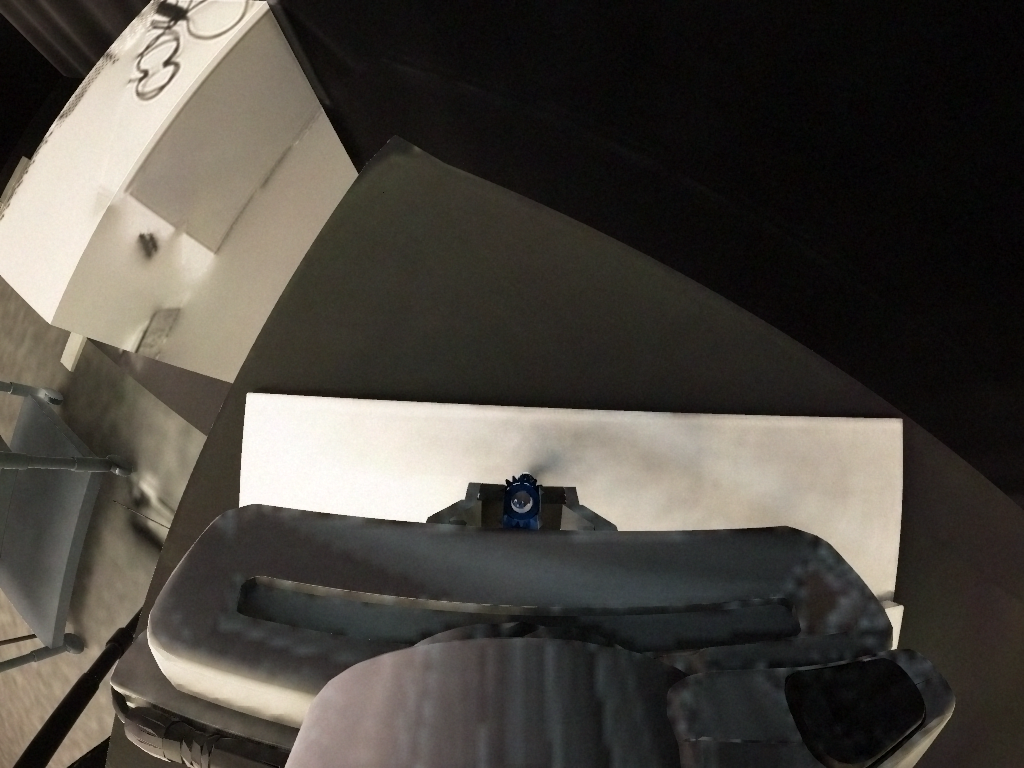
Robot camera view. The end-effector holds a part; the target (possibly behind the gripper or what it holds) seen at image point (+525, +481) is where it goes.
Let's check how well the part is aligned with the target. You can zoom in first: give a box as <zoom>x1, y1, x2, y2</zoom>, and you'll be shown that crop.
<zoom>460, 460, 560, 560</zoom>
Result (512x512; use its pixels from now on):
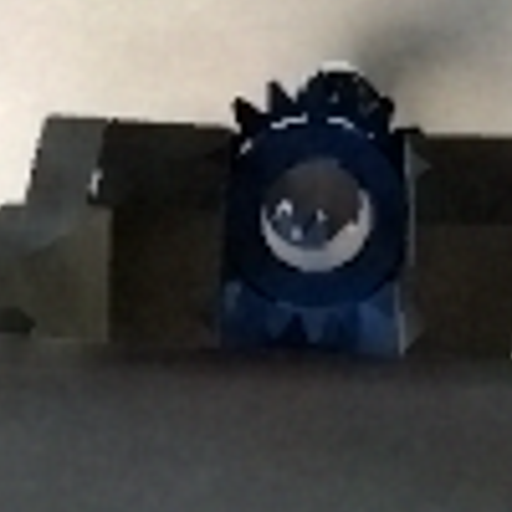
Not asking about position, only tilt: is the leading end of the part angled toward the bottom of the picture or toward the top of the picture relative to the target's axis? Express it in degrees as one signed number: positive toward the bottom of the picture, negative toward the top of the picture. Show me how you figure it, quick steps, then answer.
Leading end at (312, 201)
20 mm back along its center line: (315, 216)
If it were straight, that would be at (313, 222)
The difference has a component of 6.0 px toward the top of the picture
At about 12.83 px/mm, that's 6.0 / 12.83 = 0.5 mm
Its tail end leans asin(0.5 / 20) = 1° that way, so its leading end points toward the bottom of the picture
Final answer: 1
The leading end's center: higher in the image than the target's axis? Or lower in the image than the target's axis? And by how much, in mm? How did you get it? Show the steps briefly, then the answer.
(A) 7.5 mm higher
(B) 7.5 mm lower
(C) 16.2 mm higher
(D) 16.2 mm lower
Leading end at (312, 201), target at (337, 112)
Gap along the axis ≈ 2.3 mm
Pushed straight on, it lands at (312, 199)
Its miss has a component of 87.1 px toward the bottom of the picture
Scale that way ≈ 11.56 px/mm
Offset = 87.1 / 11.56 = 7.5 mm
Final answer: B
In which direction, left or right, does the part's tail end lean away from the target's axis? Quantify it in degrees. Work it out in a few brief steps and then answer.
Leading end at (312, 201)
20 mm back along its center line: (315, 216)
If it were straight, that would be at (313, 222)
The difference has a component of 2.6 px right
At about 13.01 px/mm, that's 2.6 / 13.01 = 0.2 mm
Its tail end leans asin(0.2 / 20) = 1° that way, so its leading end points left
Final answer: right, 1 degree
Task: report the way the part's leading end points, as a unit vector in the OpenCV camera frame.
[0.00, 0.17, 0.98]
